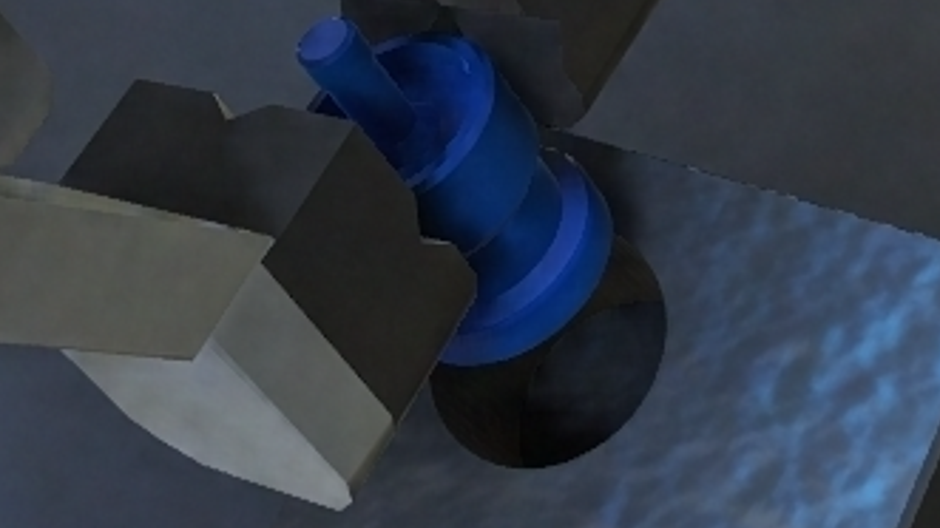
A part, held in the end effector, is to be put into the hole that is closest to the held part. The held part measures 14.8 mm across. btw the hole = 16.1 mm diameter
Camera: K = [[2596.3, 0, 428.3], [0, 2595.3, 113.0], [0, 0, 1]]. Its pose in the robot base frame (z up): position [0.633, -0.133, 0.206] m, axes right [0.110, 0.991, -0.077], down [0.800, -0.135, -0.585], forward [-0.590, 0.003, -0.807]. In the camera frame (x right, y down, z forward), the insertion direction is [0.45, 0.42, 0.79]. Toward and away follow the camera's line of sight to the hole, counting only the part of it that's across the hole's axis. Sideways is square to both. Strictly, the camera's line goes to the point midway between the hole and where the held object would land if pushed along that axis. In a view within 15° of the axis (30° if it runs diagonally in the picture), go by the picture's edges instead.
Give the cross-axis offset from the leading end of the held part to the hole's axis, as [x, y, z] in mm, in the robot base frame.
[3.9, 0.4, -0.2]

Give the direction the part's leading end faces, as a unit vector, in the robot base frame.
[0.17, 0.38, -0.91]

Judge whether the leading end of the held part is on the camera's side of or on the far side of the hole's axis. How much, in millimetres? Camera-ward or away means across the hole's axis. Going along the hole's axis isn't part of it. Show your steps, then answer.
Leading end at (507, 269), hole at (545, 343)
Gap along the axis ≈ 3.3 mm
Pushed straight in, it lands at (529, 289)
Its miss has a component of 46.9 px away from the camera
Scale that way ≈ 13.58 px/mm
Offset = 46.9 / 13.58 = 3.5 mm
Answer: far side, 3.5 mm

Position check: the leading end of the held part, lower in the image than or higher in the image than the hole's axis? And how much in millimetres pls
higher, 1.9 mm

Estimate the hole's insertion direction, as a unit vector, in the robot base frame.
[-0.08, 0.39, -0.92]

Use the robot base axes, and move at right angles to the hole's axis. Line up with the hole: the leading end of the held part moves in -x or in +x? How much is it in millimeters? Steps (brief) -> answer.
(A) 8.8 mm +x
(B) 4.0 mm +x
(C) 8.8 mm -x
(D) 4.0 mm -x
Move down in the image ≈ 1.9 mm, along [0.55, -0.75, -0.36]
Move away from the camera ≈ -3.5 mm, along [-0.83, -0.53, -0.15]
x: 1.9 × 0.55 + -3.5 × -0.83 = 4.0 mm
Answer: B

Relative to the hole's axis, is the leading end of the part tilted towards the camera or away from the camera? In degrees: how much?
towards, 12 degrees

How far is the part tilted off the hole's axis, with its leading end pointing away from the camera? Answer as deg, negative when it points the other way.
-12

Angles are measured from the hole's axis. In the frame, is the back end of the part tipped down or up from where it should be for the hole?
up

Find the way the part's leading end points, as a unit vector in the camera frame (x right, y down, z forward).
[0.47, 0.61, 0.63]
